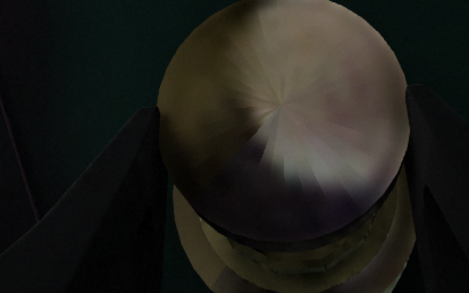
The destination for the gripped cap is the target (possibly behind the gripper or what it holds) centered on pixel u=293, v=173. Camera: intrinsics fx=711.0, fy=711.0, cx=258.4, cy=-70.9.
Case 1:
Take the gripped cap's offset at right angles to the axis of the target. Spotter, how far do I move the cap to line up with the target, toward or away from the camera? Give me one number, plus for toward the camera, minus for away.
+2 mm
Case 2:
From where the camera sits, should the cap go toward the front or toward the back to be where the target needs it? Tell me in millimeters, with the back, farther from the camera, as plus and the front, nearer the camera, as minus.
-2 mm
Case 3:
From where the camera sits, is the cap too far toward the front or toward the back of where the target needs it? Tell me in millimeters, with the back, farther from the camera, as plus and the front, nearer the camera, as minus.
+2 mm
